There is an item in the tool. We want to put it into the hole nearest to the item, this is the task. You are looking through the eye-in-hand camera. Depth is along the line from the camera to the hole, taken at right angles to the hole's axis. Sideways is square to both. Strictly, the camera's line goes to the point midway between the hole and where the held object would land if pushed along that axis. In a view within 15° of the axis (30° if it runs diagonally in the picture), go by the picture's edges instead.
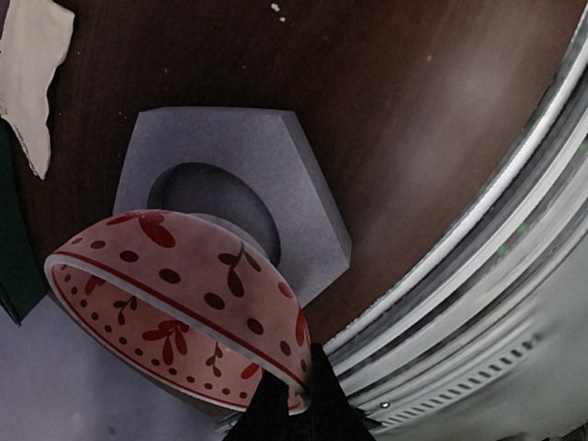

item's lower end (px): (217, 259)
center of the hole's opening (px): (206, 238)
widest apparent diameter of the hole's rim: 154 px
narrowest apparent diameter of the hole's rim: 112 px
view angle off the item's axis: 55 degrees
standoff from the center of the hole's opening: 7.5 mm
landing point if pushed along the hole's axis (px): (223, 250)
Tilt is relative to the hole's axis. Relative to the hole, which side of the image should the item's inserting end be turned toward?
Right
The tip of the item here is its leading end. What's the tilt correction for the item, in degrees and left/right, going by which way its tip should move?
8° right
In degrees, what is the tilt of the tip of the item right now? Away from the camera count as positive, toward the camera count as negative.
-8°
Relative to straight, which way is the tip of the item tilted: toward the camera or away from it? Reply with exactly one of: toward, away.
toward
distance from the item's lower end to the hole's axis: 11.1 mm
